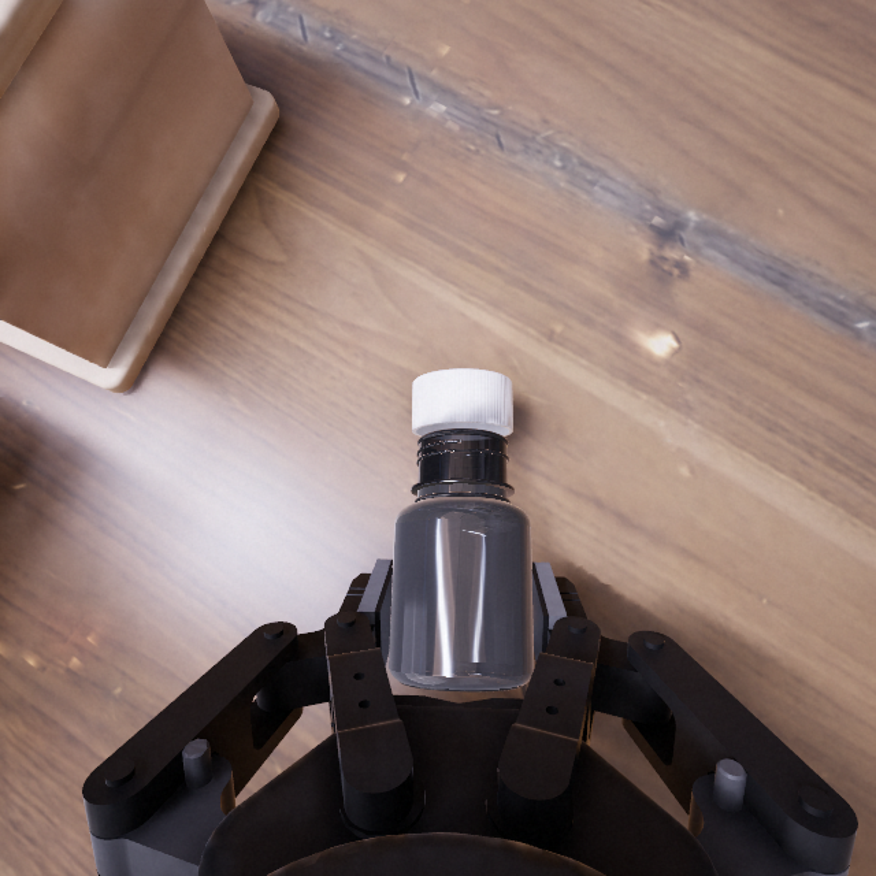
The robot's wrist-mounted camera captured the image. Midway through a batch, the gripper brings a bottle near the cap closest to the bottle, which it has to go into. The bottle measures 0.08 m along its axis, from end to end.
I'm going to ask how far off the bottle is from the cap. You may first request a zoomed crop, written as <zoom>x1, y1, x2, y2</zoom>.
<zoom>160, 320, 630, 790</zoom>
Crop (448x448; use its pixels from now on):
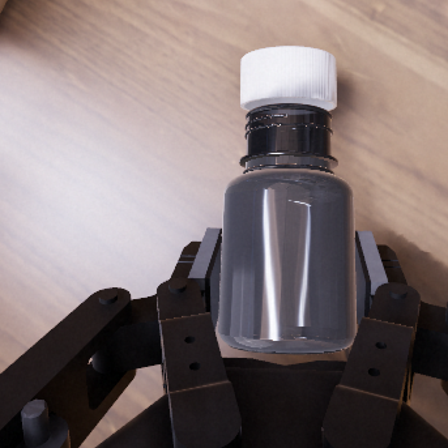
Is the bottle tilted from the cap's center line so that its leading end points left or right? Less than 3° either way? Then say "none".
none
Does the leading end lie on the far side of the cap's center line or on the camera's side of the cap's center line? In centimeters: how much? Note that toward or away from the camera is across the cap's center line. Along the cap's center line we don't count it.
Unclear from this view: probably between 1.00 cm to the camera's side and 0.10 cm to the far side. I'd look again from closer, or from another side.
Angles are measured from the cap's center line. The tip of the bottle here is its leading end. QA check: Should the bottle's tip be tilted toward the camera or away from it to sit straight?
The tip should be tilted 6° toward the camera.
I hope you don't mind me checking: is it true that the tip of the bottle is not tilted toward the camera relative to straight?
Yes
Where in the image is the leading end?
(288, 115)
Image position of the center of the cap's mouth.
(288, 106)
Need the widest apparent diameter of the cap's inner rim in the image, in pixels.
88
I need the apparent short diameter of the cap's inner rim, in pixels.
17
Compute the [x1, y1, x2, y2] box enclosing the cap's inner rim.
[244, 97, 333, 114]
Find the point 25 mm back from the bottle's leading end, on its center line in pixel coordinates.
(288, 181)
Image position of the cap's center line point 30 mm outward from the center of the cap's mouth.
(288, 186)
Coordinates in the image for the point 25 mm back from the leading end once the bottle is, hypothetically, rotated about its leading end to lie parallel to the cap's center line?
(289, 182)
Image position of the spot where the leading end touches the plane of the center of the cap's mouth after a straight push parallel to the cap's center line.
(288, 105)
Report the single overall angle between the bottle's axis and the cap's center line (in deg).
6
